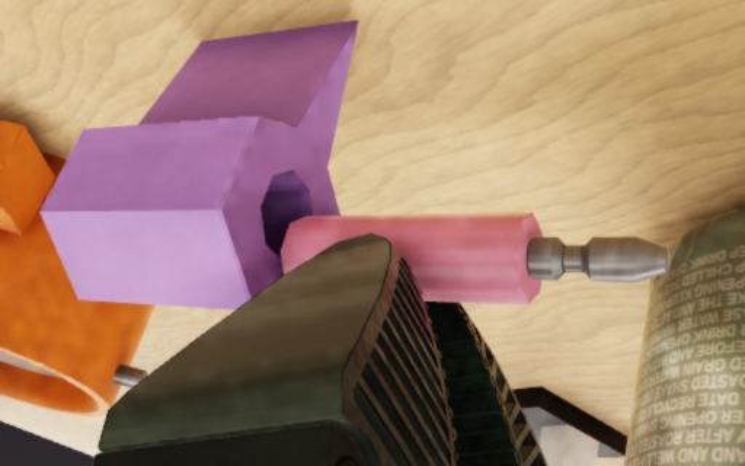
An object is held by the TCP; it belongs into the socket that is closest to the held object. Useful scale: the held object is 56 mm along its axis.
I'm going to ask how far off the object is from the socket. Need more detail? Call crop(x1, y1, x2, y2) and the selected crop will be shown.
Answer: crop(170, 0, 620, 450)
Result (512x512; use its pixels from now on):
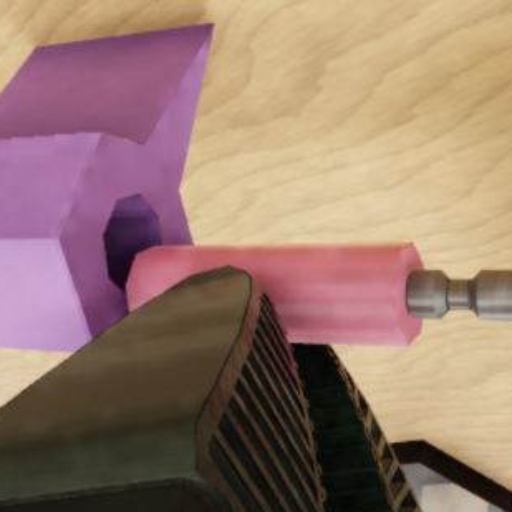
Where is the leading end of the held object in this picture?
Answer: x=150, y=291
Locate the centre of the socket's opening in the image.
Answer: x=134, y=245
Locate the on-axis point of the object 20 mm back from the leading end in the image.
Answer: x=278, y=292
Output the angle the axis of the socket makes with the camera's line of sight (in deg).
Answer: 55.6°
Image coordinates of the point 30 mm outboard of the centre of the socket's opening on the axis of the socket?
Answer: x=333, y=244
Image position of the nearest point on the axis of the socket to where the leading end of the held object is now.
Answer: x=145, y=245
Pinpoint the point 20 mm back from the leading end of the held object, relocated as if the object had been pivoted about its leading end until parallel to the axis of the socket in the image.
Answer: x=278, y=294
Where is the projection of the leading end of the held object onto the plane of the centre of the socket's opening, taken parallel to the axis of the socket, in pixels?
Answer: x=140, y=290
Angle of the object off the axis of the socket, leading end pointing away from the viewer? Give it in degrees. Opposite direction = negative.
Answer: 0.0
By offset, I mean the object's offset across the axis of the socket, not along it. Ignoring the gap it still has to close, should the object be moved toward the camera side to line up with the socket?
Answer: Yes
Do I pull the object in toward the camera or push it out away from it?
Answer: Pull it in toward the camera, 1.5 mm.
